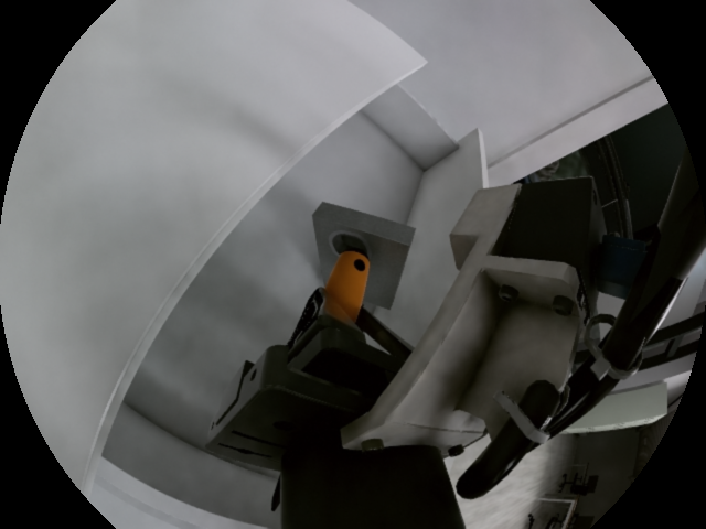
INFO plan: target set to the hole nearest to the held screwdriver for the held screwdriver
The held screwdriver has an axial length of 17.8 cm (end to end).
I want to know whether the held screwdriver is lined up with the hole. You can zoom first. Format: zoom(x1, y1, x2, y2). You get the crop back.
zoom(310, 200, 430, 320)
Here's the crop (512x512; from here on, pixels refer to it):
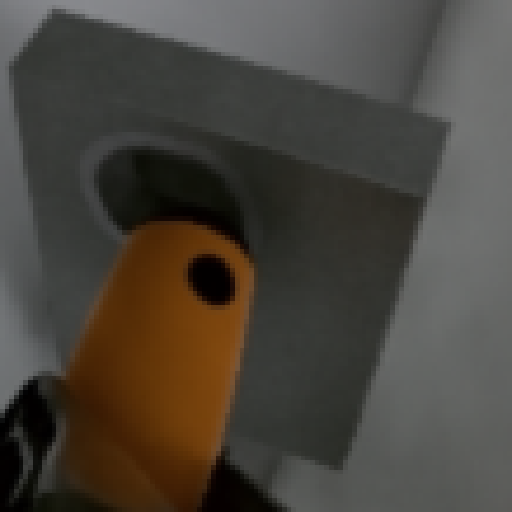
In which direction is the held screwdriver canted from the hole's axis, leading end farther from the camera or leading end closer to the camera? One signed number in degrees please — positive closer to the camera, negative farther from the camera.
-2
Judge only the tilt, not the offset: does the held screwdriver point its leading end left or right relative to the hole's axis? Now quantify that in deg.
7 degrees left
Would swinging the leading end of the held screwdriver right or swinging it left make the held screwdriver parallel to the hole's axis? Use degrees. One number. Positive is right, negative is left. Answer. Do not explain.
7
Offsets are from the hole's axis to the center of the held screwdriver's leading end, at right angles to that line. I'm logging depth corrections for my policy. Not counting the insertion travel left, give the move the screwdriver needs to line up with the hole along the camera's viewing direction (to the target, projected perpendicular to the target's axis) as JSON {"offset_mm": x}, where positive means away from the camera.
{"offset_mm": 4.2}
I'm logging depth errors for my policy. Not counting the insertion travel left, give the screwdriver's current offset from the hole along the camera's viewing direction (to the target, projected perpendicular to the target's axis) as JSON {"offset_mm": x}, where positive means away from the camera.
{"offset_mm": -4.2}
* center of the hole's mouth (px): (168, 205)
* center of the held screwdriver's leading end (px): (198, 235)
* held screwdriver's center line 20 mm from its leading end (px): (167, 330)
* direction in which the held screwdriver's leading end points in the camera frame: [0.26, -0.79, 0.56]
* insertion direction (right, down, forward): [0.38, -0.75, 0.54]
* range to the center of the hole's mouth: 18.5 cm
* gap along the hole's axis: 0.56 cm
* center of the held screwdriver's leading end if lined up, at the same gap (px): (155, 228)
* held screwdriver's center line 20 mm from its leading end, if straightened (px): (151, 325)
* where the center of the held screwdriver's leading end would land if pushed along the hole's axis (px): (209, 211)
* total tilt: 8 degrees
